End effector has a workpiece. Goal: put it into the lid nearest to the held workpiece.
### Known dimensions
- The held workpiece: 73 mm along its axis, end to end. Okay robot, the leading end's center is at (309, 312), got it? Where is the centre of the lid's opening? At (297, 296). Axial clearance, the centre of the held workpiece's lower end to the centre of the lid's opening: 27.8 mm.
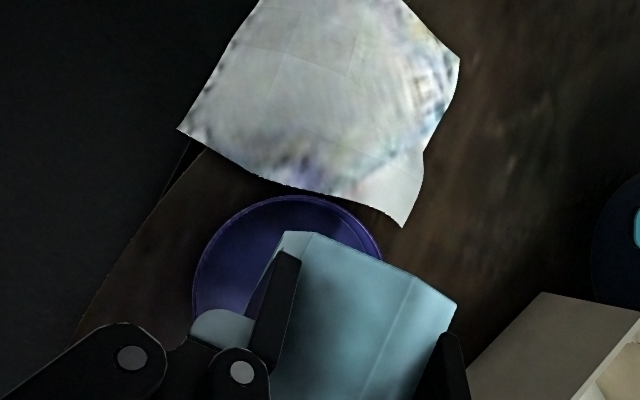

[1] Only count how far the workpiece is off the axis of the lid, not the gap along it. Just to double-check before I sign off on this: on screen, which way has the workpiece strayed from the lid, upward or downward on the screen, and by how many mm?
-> Downward, 1.6 mm
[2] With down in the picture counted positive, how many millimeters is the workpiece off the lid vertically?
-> 1.6 mm
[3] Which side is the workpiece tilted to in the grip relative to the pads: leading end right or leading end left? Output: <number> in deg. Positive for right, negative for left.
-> 0
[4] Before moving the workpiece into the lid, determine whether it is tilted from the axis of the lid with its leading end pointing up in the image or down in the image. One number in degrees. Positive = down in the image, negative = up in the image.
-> 2
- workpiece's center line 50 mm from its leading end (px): (340, 344)
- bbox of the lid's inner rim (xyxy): [196, 198, 385, 397]
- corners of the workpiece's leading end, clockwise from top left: (284, 228), (388, 281), (335, 397), (224, 347)
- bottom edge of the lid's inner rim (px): (297, 396)
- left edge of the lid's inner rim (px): (195, 302)
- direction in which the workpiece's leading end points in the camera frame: [-0.20, 0.07, 0.98]
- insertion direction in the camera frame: [-0.33, 0.03, 0.94]
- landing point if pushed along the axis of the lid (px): (291, 300)
